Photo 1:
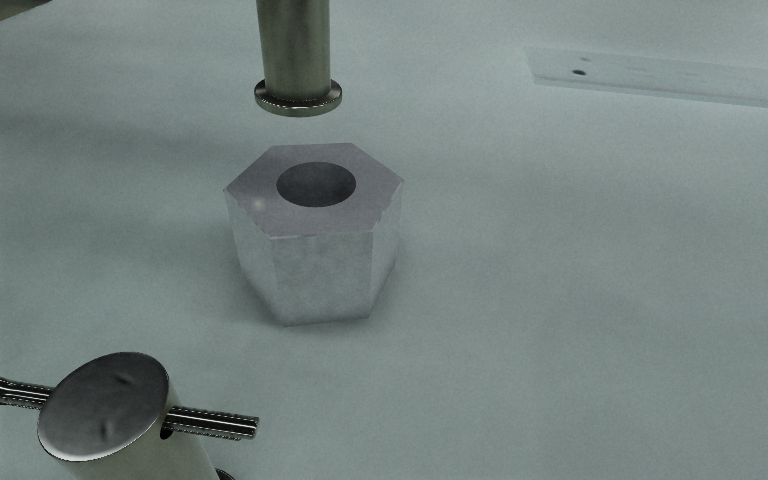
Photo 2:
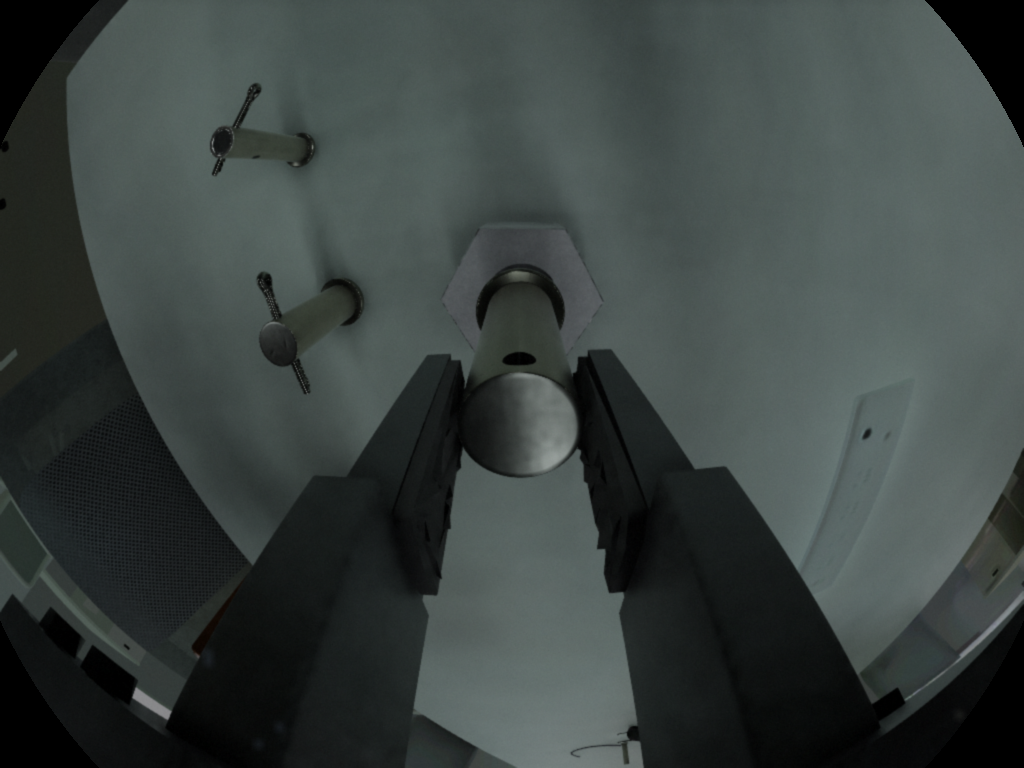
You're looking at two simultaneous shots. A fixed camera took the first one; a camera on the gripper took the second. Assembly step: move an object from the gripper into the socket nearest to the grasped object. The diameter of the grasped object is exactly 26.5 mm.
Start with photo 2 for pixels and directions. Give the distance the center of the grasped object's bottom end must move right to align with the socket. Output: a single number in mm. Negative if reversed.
+0.3
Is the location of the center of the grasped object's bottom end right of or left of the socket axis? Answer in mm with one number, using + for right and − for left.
-0.3
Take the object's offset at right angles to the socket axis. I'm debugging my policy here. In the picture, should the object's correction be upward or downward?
Downward
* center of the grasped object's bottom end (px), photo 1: x=299, y=98
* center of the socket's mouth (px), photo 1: x=316, y=183
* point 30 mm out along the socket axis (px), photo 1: x=312, y=102
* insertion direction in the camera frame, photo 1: [-0.06, 0.74, 0.67]
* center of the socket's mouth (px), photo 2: x=522, y=299
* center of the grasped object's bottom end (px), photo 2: x=520, y=310
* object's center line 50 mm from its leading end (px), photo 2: x=520, y=386
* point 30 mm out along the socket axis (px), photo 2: x=521, y=323
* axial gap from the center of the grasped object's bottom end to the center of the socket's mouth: 30.6 mm
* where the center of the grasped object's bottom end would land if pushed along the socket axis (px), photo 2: x=521, y=288
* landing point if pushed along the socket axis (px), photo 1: x=305, y=180
